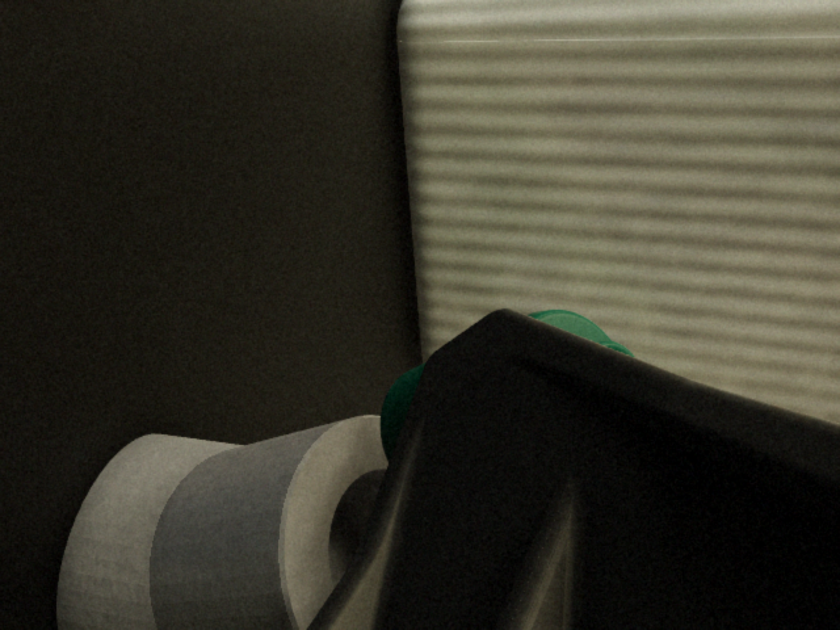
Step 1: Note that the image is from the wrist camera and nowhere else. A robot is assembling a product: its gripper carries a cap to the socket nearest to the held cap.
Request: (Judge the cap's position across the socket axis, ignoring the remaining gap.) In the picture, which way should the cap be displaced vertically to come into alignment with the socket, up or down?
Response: Down
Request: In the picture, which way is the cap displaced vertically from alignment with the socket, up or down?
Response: Up
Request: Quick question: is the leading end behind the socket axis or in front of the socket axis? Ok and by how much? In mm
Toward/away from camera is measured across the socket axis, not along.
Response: 0.1 mm behind
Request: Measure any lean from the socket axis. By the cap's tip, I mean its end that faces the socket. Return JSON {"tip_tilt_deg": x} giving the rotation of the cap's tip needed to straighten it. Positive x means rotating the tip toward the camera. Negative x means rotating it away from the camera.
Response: {"tip_tilt_deg": 12}
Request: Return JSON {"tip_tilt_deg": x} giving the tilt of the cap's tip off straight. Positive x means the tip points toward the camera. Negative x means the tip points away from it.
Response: {"tip_tilt_deg": -12}
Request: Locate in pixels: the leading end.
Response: [435, 433]
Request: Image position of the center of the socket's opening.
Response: [391, 554]
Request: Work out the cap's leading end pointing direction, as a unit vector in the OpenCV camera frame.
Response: [-0.59, 0.28, 0.76]
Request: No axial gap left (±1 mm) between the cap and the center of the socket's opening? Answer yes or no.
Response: No
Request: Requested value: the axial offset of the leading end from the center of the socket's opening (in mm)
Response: 10.5
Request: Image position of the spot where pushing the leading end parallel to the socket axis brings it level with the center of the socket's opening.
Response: [374, 447]
